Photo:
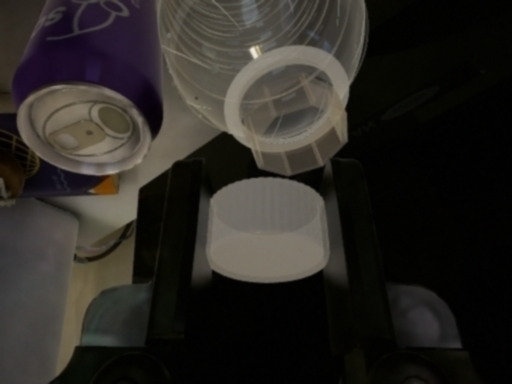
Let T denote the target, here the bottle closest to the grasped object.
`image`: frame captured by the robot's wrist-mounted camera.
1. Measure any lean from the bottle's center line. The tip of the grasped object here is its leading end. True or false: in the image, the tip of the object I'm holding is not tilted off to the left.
True

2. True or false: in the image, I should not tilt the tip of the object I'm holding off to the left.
False

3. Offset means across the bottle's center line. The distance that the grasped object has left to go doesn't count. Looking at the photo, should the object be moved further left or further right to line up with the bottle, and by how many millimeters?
Further right, 12.4 mm

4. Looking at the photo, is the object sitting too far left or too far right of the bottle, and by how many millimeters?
Too far left, 12.4 mm

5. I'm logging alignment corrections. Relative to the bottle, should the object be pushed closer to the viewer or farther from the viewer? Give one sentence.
It should be pushed closer to the viewer.
